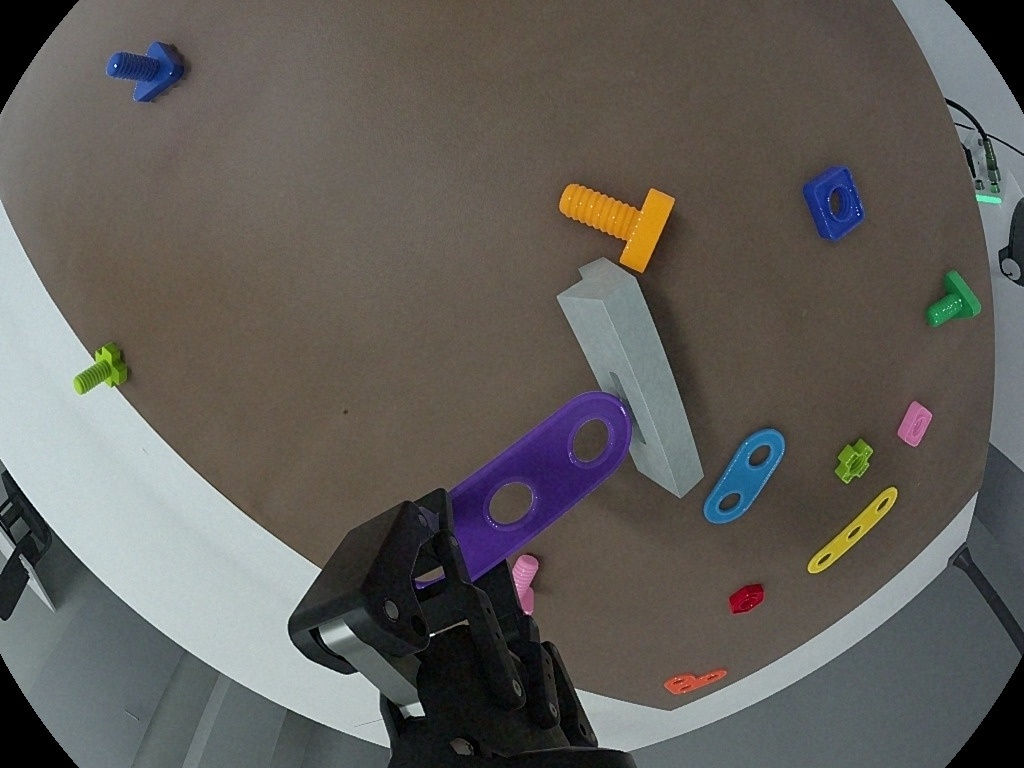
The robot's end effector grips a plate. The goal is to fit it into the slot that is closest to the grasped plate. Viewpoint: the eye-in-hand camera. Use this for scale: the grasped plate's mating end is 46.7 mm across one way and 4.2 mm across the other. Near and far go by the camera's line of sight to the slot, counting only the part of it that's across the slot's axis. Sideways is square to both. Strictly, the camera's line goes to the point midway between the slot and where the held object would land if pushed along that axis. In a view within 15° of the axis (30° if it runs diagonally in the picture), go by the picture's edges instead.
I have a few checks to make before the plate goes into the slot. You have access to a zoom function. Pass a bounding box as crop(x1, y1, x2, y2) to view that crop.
crop(440, 300, 700, 560)
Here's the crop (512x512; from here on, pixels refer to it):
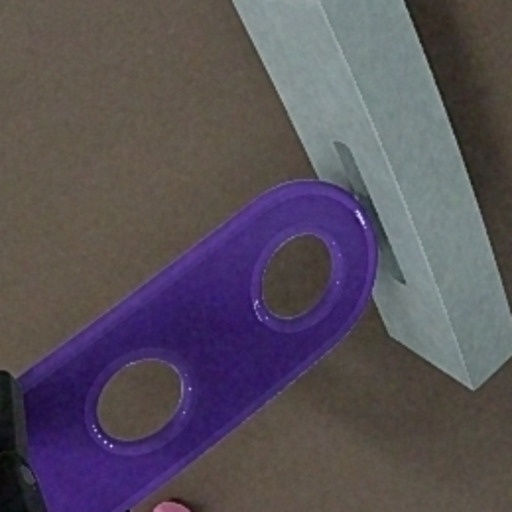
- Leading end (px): (368, 218)
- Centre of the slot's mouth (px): (372, 216)
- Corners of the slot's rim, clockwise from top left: (331, 138), (348, 144), (408, 287), (391, 277)
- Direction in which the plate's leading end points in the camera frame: [0.79, -0.57, 0.22]
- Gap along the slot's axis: 1 mm
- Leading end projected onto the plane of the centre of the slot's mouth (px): (371, 216)

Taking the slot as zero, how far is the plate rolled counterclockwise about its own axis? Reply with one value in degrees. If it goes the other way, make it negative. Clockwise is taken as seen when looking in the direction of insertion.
+1

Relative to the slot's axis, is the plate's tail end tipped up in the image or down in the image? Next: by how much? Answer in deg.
Down, 1°

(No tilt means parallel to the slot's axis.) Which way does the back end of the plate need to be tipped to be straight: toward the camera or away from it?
The back end needs to be tipped away from the camera.
